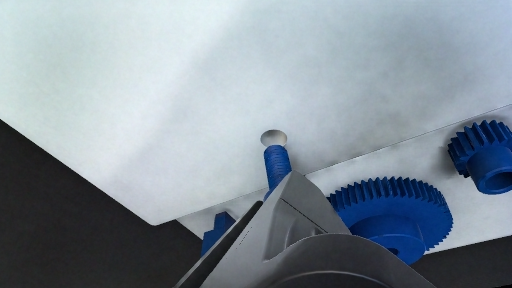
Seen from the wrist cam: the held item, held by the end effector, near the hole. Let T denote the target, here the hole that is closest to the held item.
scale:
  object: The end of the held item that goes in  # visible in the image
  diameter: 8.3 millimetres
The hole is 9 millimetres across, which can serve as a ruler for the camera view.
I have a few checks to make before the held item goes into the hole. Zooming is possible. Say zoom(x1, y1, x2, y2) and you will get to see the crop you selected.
zoom(220, 90, 320, 190)
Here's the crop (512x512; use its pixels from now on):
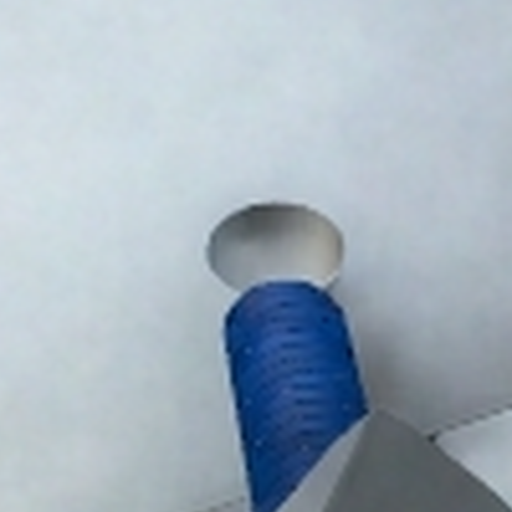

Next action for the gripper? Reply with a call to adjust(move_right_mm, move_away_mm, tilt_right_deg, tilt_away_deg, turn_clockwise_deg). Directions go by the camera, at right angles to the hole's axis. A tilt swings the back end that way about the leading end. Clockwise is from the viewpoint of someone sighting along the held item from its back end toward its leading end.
adjust(-0.5, -3.4, -6, 5, 0)

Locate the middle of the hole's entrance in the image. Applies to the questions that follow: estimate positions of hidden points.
[275, 253]

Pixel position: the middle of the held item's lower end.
[284, 326]

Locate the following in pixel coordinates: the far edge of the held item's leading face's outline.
[285, 371]

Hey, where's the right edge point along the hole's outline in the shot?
[343, 252]

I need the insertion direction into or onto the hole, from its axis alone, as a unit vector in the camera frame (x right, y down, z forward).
[0.02, -0.71, 0.70]

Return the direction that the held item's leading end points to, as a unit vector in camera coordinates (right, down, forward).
[-0.09, -0.64, 0.76]

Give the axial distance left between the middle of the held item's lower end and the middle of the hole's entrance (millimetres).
3 mm

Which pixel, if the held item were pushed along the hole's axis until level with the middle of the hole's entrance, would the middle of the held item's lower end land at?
[283, 289]

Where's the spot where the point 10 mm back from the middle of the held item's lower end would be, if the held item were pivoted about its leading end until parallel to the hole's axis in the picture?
[287, 441]
